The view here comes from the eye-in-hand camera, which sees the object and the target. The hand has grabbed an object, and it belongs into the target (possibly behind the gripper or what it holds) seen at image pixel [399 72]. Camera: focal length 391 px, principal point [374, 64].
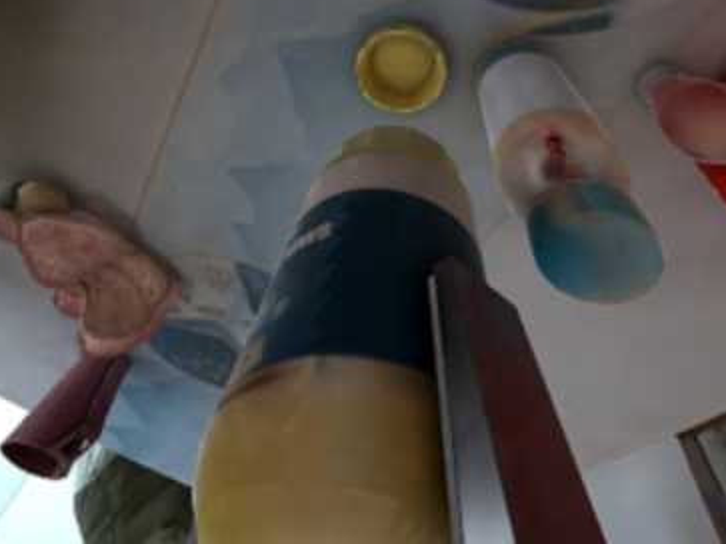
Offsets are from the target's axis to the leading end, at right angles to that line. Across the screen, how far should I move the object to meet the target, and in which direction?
6 mm to the left
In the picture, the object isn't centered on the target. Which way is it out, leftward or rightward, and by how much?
Rightward, 6 mm
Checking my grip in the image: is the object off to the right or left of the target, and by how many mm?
Right, 6 mm
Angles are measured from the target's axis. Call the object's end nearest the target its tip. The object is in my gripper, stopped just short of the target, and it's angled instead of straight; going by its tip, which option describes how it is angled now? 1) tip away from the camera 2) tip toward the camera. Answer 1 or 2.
1
